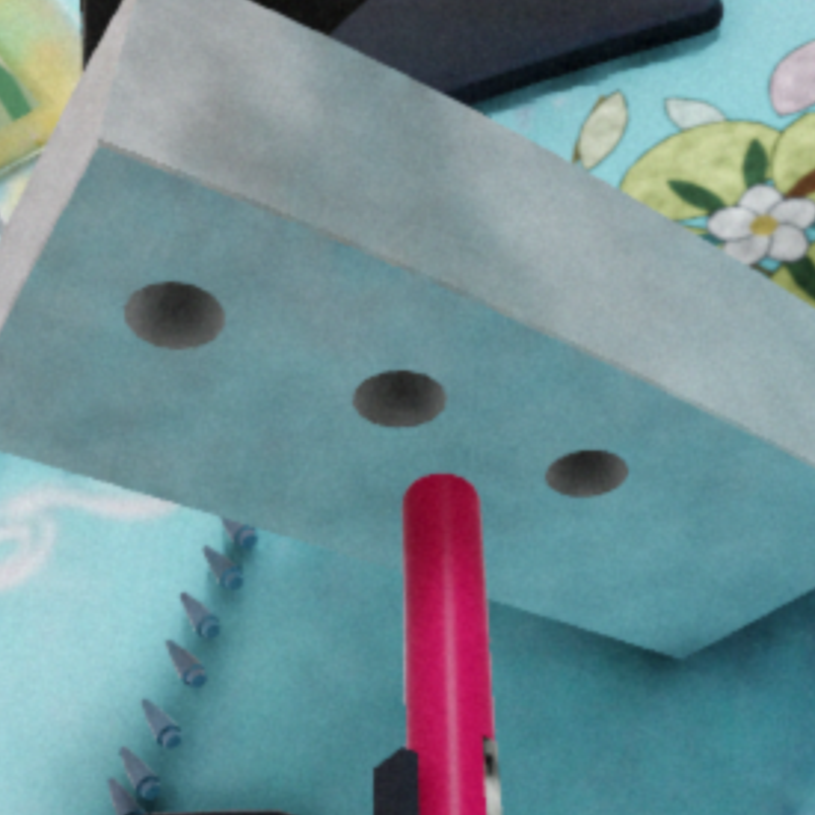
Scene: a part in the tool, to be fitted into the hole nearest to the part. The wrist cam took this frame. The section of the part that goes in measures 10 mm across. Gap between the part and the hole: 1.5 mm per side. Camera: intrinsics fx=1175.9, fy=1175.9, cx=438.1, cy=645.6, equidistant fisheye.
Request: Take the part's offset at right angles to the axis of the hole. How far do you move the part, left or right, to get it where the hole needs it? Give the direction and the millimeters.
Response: 5.1 mm left
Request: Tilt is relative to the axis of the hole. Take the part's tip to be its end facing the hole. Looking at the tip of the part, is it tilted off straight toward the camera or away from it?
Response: Away
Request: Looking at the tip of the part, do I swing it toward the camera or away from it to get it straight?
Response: Toward
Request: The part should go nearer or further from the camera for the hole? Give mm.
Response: Further, 1.9 mm.
